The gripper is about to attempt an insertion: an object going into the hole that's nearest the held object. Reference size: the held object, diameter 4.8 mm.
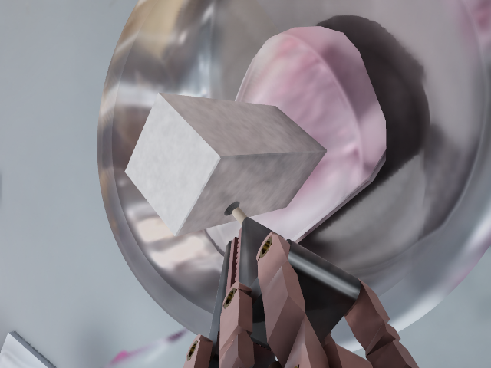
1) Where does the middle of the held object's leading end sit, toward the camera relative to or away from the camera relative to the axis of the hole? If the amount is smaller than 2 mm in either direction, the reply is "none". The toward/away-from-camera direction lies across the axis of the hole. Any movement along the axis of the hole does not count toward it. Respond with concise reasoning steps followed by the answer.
Leading end at [235, 210], hole at [232, 208]
Gap along the axis ≈ 6.0 mm
Pushed straight in, it lands at [228, 202]
Its miss has a component of 7.2 px toward the camera
Scale that way ≈ 0.82 px/mm
Offset = 7.2 / 0.82 = 8.8 mm
Answer: toward
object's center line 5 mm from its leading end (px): [241, 218]
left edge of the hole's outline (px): [224, 215]
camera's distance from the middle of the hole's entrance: 19.6 cm
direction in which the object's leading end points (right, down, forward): [-0.62, -0.66, 0.41]
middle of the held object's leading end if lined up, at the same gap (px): [239, 216]
